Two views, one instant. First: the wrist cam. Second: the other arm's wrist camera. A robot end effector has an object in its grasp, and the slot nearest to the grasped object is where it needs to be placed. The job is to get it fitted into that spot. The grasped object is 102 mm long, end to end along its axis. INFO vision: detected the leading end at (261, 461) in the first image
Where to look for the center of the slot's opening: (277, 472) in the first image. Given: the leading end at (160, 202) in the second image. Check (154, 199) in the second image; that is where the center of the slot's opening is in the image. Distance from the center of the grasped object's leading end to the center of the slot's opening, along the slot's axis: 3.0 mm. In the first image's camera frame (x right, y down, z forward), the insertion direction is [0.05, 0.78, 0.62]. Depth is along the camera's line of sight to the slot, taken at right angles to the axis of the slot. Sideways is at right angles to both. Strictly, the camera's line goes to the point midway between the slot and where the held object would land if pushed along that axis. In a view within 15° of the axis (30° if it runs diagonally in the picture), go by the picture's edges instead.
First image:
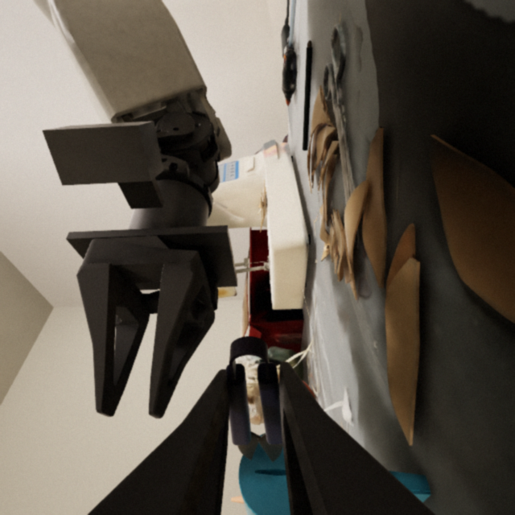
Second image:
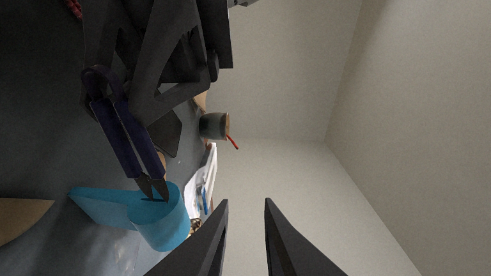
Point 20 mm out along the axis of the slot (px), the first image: (276, 458)
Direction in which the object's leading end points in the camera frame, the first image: [0.05, 0.78, 0.62]
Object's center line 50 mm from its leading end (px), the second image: (137, 155)
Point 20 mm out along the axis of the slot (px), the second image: (146, 184)
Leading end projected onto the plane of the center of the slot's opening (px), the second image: (161, 204)
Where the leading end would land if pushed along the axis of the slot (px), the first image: (262, 463)

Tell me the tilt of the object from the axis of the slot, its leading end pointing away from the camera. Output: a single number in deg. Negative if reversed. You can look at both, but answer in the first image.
0

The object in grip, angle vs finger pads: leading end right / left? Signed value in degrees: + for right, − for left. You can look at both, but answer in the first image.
+2

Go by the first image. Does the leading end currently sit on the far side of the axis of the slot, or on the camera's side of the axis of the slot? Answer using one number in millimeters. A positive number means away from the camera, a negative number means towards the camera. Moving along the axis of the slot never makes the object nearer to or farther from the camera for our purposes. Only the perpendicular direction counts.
+4

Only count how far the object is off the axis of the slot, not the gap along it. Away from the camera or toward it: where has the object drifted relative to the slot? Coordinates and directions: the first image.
Away from it
